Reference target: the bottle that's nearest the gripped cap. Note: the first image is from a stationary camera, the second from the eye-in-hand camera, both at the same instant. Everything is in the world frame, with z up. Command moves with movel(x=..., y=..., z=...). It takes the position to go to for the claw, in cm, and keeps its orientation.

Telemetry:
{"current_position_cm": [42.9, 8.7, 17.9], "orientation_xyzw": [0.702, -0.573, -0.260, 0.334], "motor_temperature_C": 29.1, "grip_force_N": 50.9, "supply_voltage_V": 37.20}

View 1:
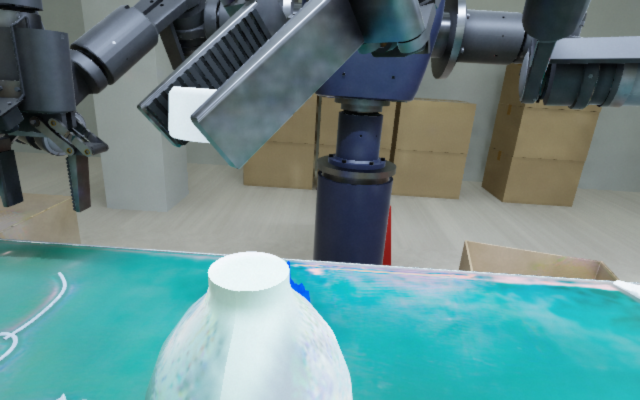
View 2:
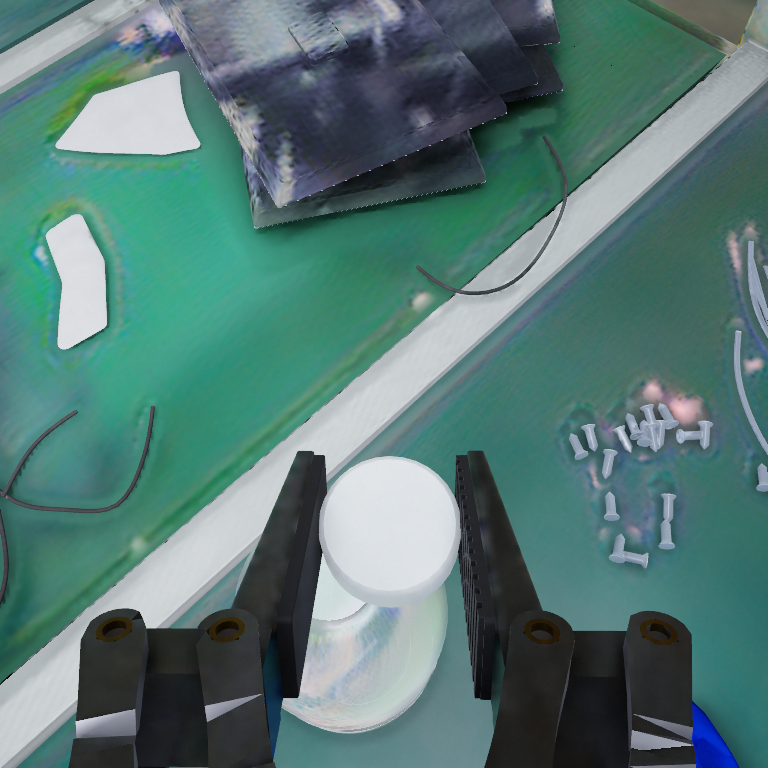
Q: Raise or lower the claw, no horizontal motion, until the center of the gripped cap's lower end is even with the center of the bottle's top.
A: movel(x=42.9, y=8.7, z=13.3)
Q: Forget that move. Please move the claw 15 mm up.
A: movel(x=42.9, y=8.7, z=19.4)
